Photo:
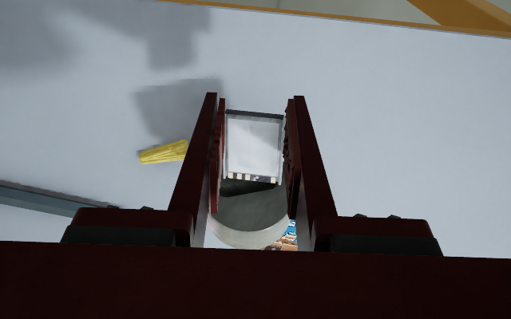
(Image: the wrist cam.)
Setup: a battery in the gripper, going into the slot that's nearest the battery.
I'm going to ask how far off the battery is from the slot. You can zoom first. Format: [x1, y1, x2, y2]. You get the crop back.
[180, 110, 300, 230]
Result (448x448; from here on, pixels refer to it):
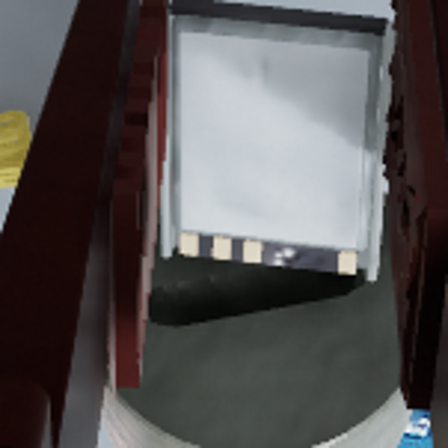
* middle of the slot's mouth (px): (256,290)
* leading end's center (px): (270,262)
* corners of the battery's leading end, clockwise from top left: (167,241), (378,265), (375,284), (161,259)
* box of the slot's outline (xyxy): [144, 252, 365, 326]
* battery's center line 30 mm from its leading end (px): (277,22)
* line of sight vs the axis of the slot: 25°
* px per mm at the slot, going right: 8.9
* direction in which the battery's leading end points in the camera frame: [-0.03, 0.81, 0.59]
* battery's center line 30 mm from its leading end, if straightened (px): (272,121)
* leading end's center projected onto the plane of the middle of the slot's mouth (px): (269,292)
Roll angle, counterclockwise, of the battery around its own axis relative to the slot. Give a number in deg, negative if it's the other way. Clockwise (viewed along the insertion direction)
-21
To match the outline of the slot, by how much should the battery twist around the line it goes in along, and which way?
Anticlockwise, 21°.
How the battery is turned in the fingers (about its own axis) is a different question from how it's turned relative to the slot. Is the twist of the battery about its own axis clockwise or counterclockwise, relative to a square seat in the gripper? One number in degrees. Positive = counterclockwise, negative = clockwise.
-8
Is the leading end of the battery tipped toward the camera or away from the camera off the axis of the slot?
toward
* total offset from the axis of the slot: 1.5 mm
